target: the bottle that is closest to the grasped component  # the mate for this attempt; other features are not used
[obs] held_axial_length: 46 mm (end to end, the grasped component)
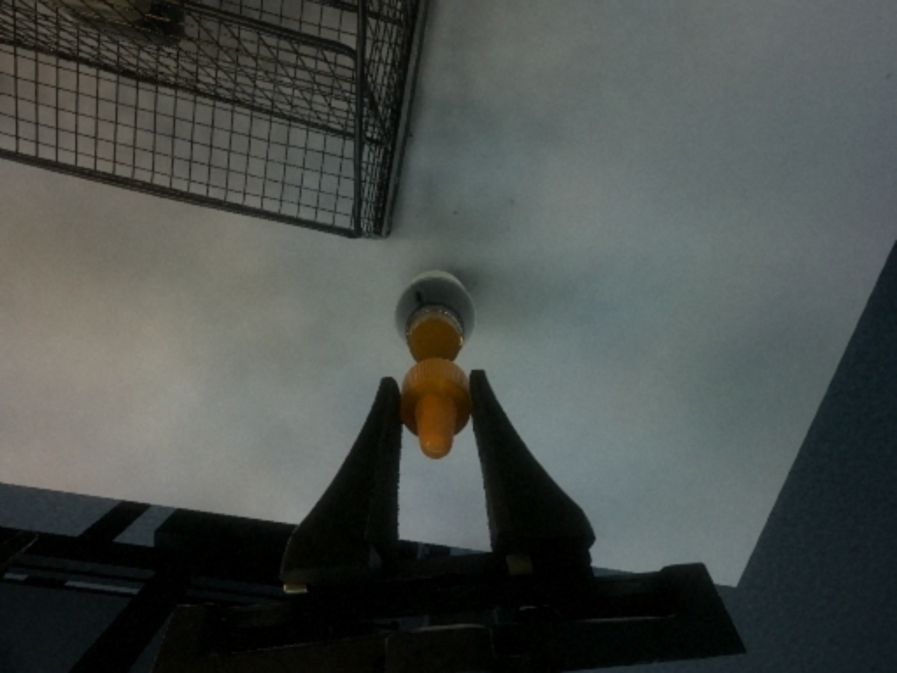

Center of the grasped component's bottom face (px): (435, 389)
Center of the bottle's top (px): (434, 344)
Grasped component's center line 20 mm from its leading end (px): (435, 411)
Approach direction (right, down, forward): [-0.03, -0.24, 0.97]
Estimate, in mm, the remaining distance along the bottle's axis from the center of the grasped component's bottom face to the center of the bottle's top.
Unclear from nearly end-on: roughly 12 to 30 mm. A look from the side would help.
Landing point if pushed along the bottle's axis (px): (435, 377)
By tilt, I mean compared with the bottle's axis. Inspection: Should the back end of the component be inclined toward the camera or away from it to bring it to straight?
The back end should be inclined 5° toward the camera.
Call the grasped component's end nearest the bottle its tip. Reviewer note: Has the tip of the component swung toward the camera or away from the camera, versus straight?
The tip has swung 5° toward the camera.
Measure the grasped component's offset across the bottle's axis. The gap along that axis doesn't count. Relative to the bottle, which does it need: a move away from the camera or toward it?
toward
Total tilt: 5°
